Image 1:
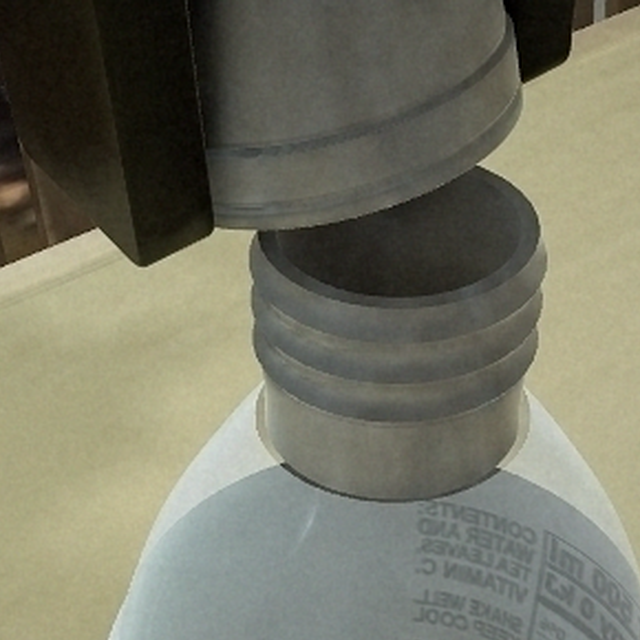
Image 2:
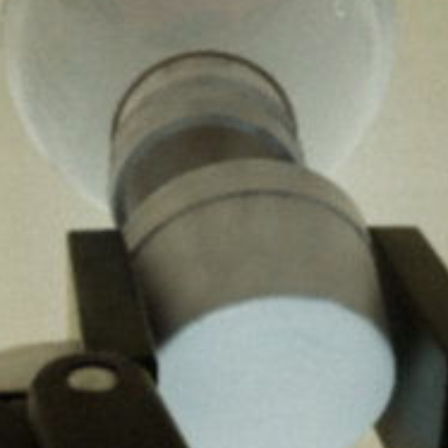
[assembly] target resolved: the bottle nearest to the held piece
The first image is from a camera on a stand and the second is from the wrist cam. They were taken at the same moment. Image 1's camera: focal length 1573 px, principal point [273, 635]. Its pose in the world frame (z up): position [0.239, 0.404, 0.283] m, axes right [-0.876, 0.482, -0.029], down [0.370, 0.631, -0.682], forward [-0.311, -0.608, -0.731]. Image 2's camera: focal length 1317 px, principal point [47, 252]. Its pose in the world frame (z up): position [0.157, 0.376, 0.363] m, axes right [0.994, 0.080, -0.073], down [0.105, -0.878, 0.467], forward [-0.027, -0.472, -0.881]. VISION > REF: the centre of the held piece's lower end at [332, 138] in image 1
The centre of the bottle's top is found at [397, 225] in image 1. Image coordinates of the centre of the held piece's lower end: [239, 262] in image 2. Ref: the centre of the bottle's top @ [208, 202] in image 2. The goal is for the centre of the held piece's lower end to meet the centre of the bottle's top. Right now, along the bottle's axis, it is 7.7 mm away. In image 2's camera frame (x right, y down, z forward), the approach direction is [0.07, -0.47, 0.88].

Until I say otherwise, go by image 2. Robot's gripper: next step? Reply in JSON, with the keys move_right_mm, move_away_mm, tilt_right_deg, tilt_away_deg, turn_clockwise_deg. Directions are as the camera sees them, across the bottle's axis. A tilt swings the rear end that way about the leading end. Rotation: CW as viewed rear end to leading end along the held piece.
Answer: {"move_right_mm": -3.1, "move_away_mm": -5.1, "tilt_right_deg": -4, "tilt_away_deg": -12, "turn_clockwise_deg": 0}
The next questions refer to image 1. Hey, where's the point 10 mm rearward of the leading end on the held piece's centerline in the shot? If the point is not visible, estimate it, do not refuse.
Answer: [307, 22]
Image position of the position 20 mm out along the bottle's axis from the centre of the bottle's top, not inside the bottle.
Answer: [405, 5]
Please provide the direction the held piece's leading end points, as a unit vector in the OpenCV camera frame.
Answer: [0.22, 0.74, 0.63]
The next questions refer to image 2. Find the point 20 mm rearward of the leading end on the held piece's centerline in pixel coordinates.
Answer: [263, 374]
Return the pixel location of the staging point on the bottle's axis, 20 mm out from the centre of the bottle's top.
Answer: [214, 276]
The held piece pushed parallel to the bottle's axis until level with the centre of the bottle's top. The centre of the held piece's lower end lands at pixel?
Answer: [235, 235]
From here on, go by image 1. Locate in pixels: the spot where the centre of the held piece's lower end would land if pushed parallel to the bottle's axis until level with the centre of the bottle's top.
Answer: [332, 216]
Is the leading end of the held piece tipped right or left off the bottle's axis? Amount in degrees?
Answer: Right, 12 degrees
